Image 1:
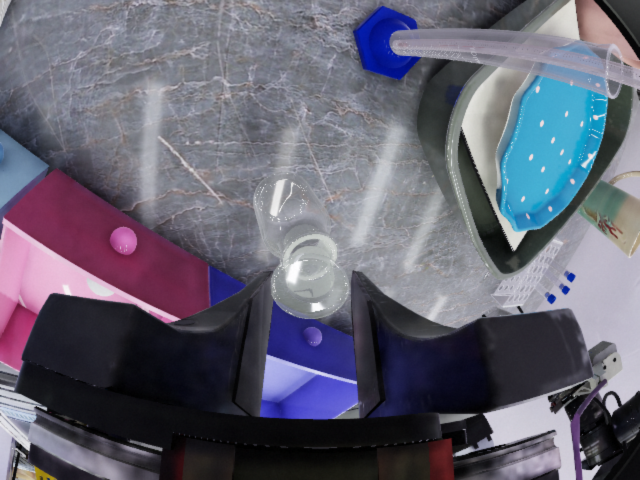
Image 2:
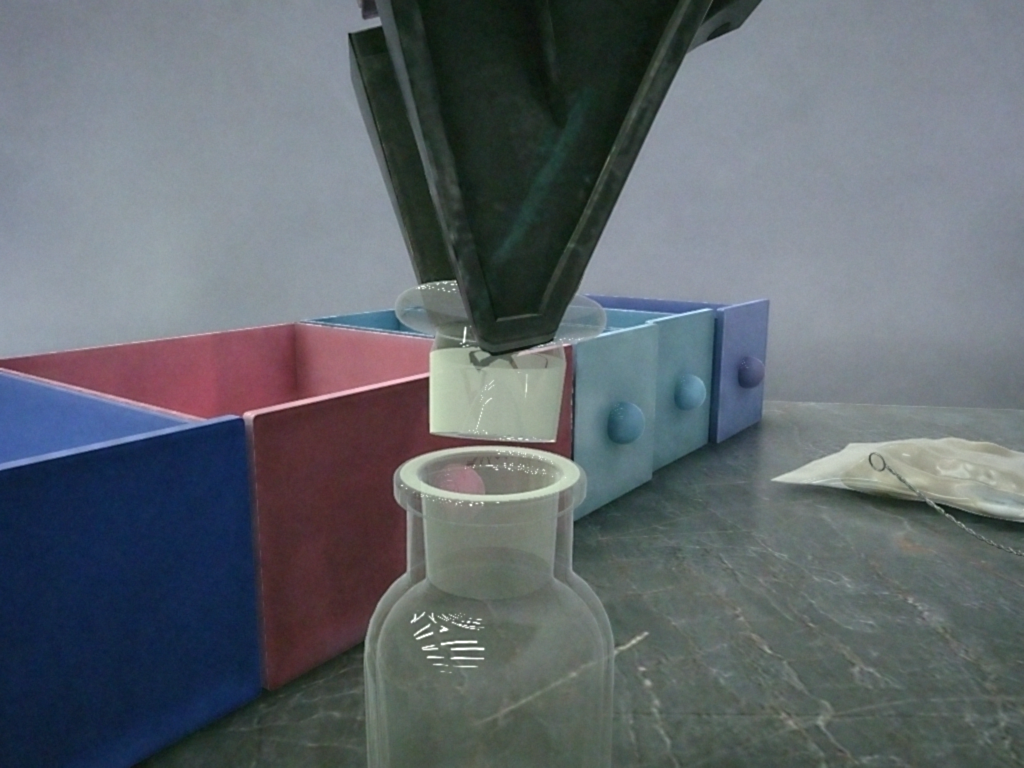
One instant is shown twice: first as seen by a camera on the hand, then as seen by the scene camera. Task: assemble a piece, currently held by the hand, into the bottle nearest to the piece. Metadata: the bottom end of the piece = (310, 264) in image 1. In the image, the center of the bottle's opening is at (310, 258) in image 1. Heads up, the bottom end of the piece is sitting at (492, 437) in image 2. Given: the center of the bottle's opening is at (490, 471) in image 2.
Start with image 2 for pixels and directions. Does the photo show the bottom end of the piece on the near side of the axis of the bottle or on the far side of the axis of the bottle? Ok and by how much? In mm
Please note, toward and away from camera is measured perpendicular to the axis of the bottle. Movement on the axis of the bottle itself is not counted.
2.0 mm to the far side
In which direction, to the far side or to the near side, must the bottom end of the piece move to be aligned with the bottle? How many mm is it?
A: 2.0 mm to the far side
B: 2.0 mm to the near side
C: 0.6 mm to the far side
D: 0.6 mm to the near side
B
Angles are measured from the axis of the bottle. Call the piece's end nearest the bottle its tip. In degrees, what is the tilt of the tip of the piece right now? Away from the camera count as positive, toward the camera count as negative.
-17.8°
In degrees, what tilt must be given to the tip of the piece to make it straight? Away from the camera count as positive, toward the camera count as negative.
+17.8°
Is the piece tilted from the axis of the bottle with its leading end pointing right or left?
Left
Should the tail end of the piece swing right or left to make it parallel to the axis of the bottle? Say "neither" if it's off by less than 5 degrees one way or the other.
neither
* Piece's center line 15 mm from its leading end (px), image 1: (310, 280)
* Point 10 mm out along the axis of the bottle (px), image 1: (316, 269)
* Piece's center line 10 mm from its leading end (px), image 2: (496, 381)
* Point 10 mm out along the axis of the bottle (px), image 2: (490, 416)
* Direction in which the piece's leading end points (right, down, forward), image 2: [-0.06, 0.99, -0.11]
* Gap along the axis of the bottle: 5.6 mm
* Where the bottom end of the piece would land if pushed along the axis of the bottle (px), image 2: (492, 467)
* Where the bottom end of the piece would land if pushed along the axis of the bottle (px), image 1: (307, 257)
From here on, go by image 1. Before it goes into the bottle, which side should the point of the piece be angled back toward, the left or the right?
It should be angled back toward the left.
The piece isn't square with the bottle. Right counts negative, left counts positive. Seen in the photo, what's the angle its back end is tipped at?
13.9°
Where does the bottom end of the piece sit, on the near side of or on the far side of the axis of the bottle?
Near side
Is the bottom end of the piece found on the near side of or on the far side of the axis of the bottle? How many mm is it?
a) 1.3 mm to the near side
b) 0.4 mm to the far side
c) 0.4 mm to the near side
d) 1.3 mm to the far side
a
